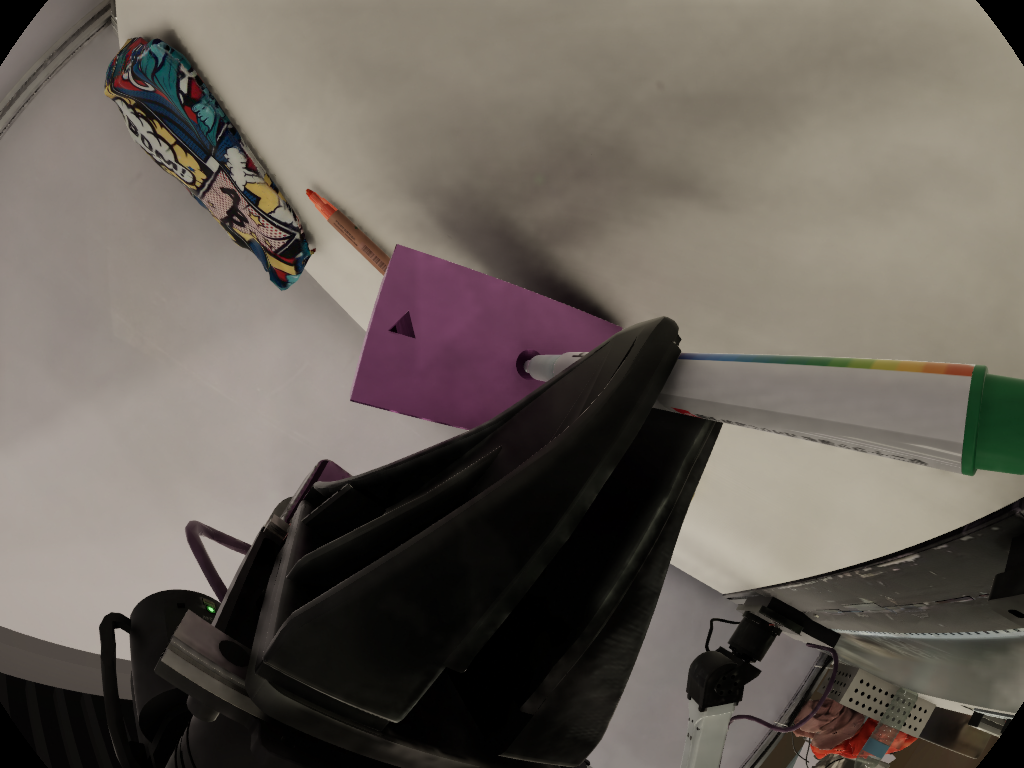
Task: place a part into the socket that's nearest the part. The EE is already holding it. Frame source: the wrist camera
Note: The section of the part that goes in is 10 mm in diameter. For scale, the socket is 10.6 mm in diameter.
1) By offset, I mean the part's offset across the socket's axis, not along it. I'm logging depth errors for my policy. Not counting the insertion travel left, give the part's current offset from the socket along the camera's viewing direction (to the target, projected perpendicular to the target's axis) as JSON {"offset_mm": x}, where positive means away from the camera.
{"offset_mm": -1.9}
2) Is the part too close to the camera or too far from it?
Too close
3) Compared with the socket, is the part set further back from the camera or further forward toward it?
Further forward
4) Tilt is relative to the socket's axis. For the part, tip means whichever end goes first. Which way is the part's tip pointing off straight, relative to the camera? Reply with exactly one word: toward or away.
away
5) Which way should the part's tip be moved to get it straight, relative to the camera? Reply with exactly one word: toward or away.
toward
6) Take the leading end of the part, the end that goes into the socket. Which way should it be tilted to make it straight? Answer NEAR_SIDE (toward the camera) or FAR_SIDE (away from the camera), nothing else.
NEAR_SIDE
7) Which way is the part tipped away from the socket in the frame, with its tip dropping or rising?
rising
